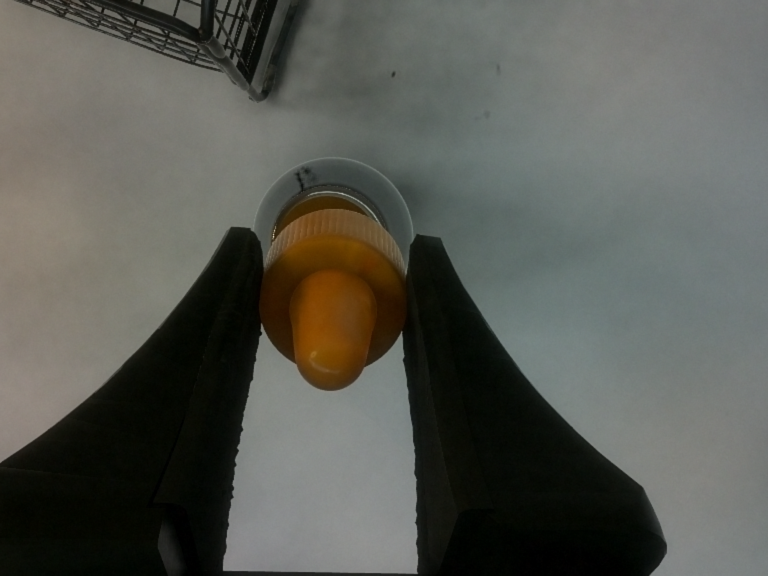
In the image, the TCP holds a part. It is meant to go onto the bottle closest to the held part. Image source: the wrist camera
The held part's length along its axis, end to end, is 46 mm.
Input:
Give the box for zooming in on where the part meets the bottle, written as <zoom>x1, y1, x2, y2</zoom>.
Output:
<zoom>230, 160, 480, 410</zoom>
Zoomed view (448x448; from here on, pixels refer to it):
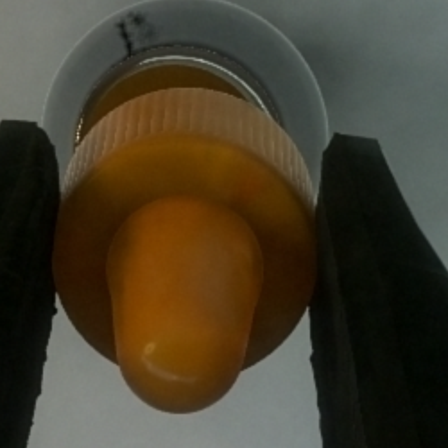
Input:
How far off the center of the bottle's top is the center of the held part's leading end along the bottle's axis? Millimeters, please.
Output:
Can't tell exactly from nearly end-on: roughly 3 to 19 mm. A side view would help.
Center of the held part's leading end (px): (188, 208)
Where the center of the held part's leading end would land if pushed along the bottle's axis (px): (190, 200)
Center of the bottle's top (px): (175, 158)
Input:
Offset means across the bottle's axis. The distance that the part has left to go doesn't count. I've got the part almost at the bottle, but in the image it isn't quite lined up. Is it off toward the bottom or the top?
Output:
bottom
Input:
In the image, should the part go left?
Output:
Yes
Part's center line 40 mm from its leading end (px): (181, 347)
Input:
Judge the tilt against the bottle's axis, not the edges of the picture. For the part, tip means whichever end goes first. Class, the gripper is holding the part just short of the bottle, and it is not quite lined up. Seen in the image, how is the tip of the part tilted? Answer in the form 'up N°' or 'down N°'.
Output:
up 14°
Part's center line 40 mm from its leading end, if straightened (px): (180, 248)
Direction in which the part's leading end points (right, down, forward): [-0.05, -0.34, 0.94]
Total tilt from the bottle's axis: 14 degrees
